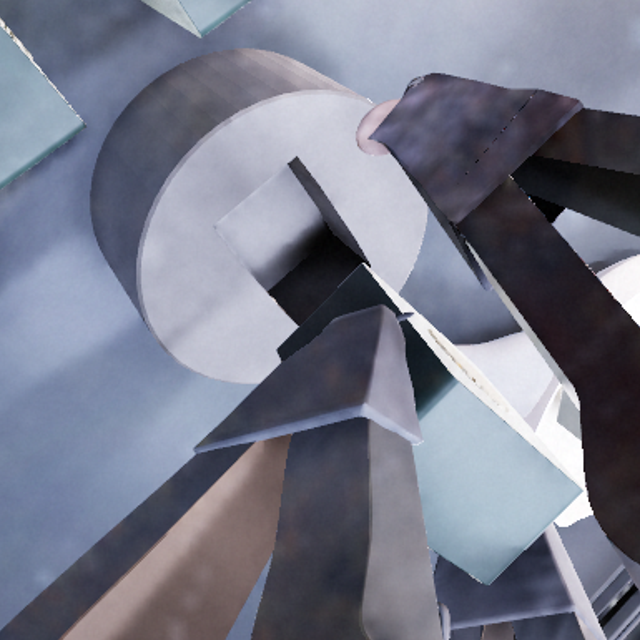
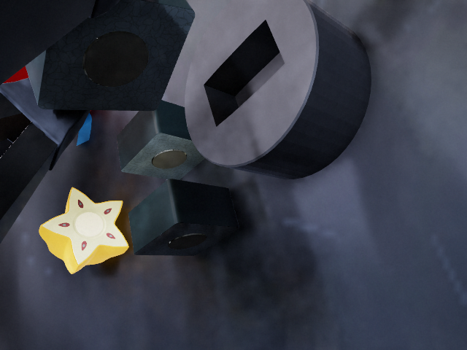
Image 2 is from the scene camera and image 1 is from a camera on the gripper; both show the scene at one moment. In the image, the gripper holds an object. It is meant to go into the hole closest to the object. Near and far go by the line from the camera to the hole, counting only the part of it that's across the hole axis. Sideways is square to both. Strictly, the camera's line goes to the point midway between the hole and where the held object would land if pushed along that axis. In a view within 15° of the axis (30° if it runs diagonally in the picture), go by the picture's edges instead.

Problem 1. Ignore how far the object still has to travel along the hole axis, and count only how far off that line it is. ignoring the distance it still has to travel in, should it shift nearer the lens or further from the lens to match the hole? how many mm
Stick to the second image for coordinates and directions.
further from the lens, 4.3 mm

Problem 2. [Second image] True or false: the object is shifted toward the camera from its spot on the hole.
True

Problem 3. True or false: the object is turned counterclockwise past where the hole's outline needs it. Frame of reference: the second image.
True

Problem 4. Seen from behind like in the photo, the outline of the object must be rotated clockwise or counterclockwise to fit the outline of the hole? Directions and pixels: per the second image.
clockwise

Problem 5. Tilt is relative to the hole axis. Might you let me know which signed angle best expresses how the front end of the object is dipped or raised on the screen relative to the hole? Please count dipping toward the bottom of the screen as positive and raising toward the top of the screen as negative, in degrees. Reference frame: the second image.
-14°

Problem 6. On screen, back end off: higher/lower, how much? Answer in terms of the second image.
Lower, 14°

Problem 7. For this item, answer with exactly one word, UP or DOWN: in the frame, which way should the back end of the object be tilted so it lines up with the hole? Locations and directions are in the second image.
UP

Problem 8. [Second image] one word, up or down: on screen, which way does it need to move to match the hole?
up

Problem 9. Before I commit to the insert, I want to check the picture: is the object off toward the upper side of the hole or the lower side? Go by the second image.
It's off toward the lower side in the picture.

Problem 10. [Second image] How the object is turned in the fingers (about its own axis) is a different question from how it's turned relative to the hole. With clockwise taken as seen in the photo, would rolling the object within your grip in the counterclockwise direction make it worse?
Yes
